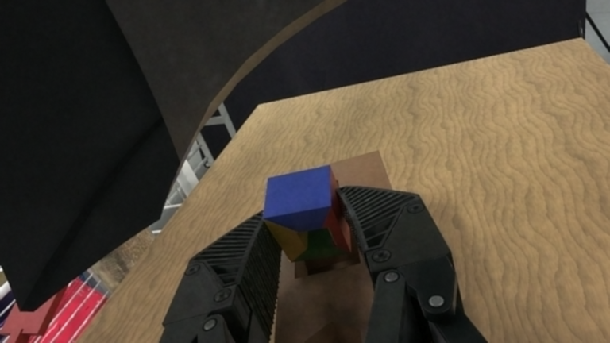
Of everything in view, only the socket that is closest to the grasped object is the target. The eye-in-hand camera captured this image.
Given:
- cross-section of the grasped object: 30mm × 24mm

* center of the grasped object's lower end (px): (320, 237)
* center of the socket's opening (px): (325, 251)
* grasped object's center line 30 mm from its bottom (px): (301, 199)
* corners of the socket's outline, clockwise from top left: (295, 241), (354, 226), (360, 263), (294, 279)
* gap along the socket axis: 5.8 mm
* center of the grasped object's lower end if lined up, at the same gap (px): (322, 243)
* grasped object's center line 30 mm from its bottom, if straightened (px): (301, 189)
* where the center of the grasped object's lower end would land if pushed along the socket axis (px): (323, 245)
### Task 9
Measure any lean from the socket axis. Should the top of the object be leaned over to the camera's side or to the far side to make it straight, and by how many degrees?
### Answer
To the far side, 12 degrees.
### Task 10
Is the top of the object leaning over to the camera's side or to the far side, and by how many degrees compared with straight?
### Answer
To the camera's side, 12 degrees.
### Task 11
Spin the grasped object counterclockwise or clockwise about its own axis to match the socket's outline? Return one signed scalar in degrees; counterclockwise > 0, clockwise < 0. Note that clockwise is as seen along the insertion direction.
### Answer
6
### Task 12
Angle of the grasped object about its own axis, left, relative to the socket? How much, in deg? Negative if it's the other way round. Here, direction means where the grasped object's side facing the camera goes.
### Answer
6
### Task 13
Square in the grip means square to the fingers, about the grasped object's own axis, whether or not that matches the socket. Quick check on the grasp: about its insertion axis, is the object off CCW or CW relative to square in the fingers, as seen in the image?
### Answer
CW
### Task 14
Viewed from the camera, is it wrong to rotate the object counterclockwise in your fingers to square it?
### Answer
No
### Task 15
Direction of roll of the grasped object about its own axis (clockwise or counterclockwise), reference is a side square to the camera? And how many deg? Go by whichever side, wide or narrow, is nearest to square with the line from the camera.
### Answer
clockwise, 21°
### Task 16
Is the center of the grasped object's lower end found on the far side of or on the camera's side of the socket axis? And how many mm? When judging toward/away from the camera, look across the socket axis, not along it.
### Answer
far side, 4.6 mm
